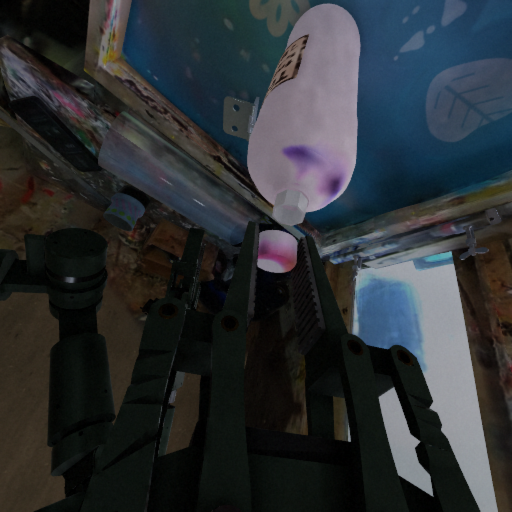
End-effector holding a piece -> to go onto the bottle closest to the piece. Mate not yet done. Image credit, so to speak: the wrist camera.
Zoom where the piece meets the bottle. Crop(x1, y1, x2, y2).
crop(230, 180, 330, 280)
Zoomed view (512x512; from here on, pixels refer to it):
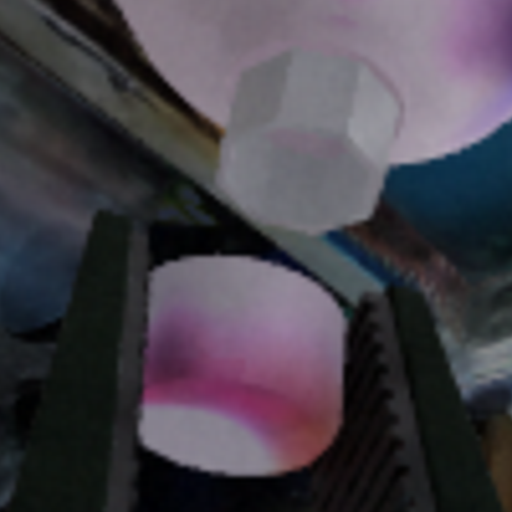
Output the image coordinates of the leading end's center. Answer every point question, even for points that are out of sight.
[236, 319]
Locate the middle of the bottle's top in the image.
[297, 180]
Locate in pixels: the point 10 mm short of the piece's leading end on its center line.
[228, 388]
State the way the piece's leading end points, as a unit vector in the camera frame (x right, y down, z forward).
[0.14, -0.86, 0.49]
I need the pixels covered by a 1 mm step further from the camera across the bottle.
5.0
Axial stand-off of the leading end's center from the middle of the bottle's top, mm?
19.2 mm
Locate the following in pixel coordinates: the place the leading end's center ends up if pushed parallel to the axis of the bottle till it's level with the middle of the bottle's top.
[265, 201]
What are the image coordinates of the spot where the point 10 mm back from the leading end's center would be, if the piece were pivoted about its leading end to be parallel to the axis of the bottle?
[220, 387]
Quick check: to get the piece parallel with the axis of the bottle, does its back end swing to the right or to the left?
left
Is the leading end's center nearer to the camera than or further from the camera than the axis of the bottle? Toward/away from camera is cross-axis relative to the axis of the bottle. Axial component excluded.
further
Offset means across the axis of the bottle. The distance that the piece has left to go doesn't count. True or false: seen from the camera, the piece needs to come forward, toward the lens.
True
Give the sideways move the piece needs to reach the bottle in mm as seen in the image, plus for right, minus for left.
+3.4 mm
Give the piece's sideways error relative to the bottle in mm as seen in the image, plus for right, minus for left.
-3.4 mm
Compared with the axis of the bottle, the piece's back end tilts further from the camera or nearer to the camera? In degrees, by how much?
nearer, 1 degree
